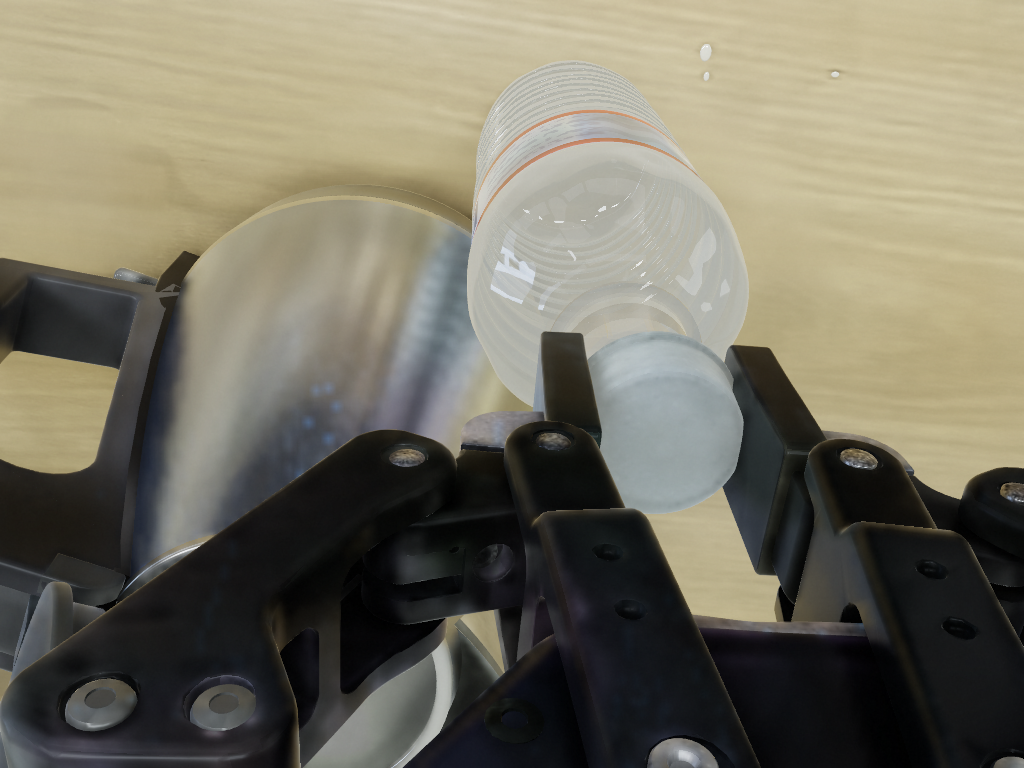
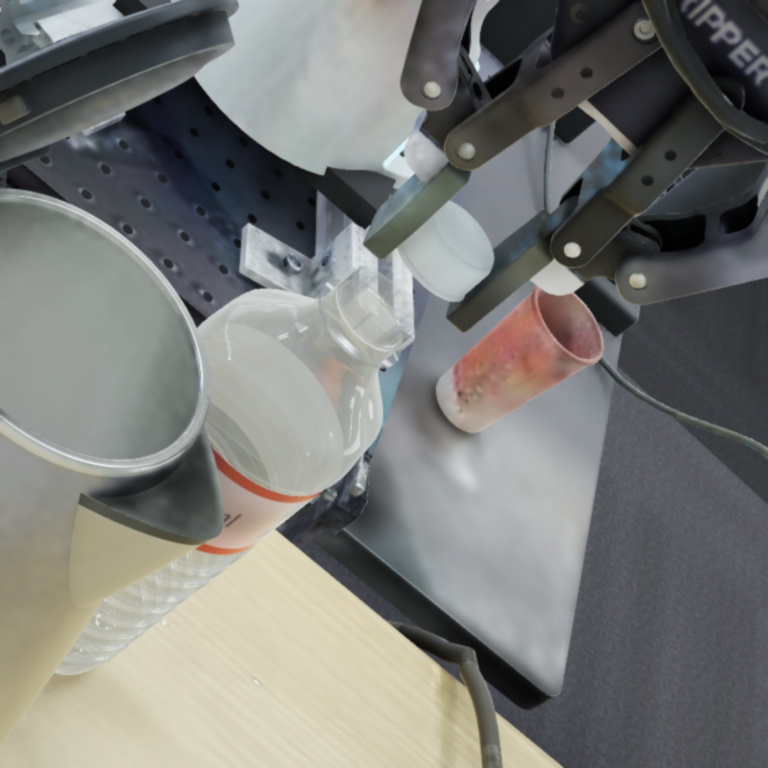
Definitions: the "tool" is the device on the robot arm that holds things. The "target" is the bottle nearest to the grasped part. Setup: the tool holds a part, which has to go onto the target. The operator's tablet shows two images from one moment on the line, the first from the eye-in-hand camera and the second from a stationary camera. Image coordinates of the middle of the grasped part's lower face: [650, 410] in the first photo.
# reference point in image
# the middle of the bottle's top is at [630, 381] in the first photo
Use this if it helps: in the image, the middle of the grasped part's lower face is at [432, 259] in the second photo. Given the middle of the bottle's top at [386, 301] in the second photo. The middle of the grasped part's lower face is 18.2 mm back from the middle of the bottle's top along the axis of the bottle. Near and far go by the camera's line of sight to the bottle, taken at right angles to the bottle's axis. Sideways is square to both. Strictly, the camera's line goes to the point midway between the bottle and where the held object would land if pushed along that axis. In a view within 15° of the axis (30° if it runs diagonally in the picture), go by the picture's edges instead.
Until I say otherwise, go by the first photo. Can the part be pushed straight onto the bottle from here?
Not yet. Move the part 0.002 m left and 0.003 m to the far side. Then push it straight on.
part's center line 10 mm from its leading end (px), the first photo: [659, 439]
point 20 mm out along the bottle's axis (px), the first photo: [644, 434]
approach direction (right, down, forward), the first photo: [-0.01, -0.44, 0.90]
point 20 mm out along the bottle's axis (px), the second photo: [432, 260]
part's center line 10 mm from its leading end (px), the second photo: [456, 239]
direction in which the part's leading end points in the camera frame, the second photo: [-0.65, 0.52, 0.55]
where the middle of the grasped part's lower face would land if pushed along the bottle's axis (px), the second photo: [390, 296]
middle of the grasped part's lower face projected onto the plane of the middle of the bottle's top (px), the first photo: [637, 364]
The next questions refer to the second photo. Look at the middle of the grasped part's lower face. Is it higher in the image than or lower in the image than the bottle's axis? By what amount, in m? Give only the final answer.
0.000 m
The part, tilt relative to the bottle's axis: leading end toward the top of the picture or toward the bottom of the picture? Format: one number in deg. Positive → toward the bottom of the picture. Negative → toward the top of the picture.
-0.5
